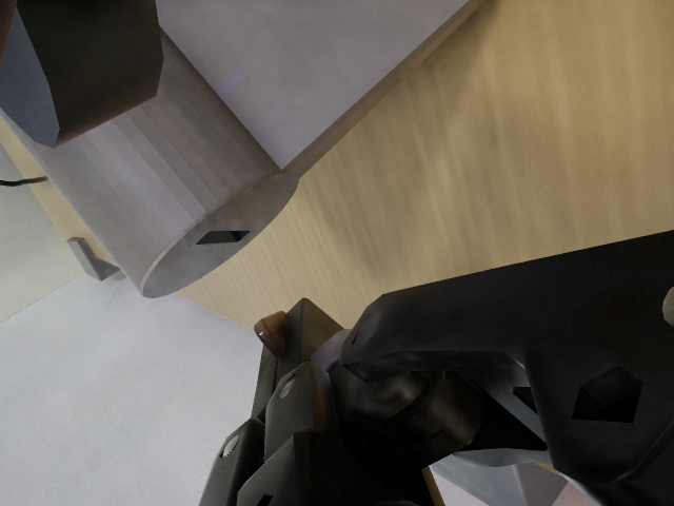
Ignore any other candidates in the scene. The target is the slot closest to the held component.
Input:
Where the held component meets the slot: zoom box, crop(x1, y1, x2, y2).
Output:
crop(130, 200, 340, 410)
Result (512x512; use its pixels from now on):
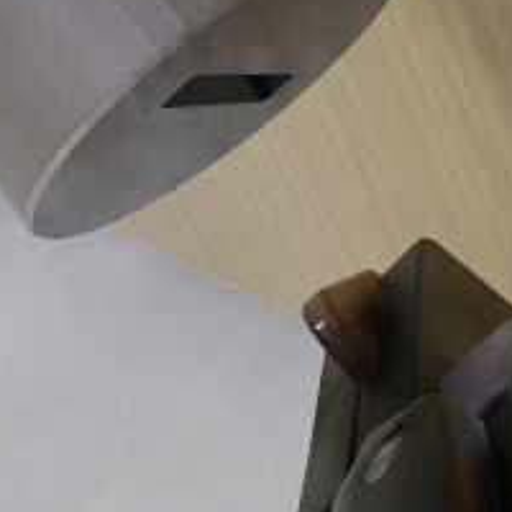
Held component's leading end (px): (335, 284)
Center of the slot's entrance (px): (232, 89)
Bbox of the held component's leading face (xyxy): [294, 265, 371, 307]
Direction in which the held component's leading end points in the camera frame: [-0.65, -0.75, 0.09]
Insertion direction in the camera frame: [-0.64, -0.76, 0.09]
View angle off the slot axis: 76°
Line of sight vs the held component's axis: 85°
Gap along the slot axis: 20.5 mm
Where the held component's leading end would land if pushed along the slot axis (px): (200, 117)

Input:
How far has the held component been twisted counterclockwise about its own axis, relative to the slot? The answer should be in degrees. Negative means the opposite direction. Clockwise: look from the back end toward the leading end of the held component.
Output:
-4

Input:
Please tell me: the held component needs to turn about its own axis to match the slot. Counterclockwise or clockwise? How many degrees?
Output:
Counterclockwise, 4°

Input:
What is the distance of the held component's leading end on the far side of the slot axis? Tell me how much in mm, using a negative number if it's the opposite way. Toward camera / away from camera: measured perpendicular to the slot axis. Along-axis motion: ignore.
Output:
0.8
